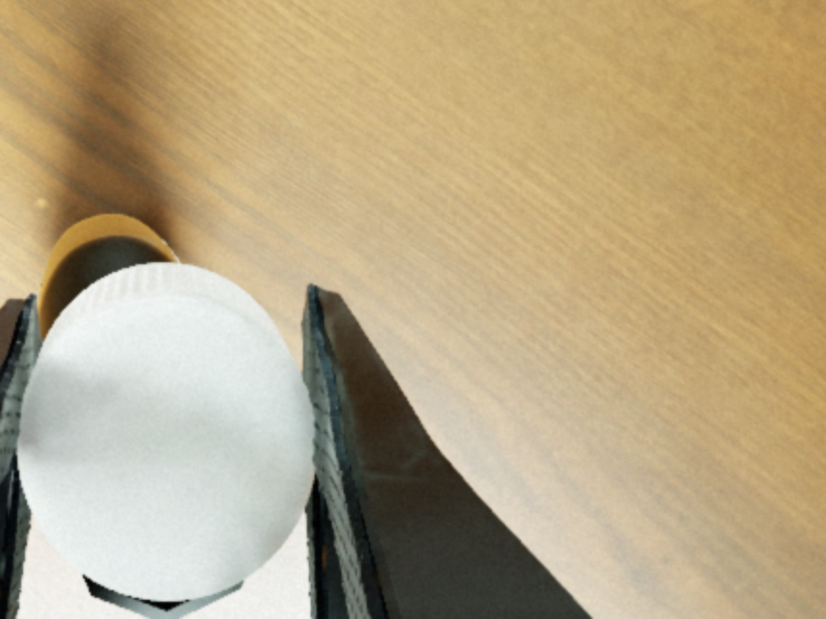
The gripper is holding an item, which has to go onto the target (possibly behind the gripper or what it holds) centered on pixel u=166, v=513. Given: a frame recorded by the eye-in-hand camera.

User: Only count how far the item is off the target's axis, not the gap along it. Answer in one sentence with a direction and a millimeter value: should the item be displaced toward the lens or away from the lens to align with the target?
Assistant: It should be displaced 14.5 mm away from the lens.
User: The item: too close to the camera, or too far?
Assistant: Too close
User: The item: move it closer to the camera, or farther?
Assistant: Farther
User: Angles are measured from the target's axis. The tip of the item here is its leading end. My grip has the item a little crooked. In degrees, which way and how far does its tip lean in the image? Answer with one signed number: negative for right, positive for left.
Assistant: -5°
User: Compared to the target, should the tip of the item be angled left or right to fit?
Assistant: Left.
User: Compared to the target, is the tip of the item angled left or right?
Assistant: Right.
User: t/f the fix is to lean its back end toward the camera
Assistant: false
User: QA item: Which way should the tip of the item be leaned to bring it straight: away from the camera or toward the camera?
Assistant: The tip should be leaned 2° toward the camera.
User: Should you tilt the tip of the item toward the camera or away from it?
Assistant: toward
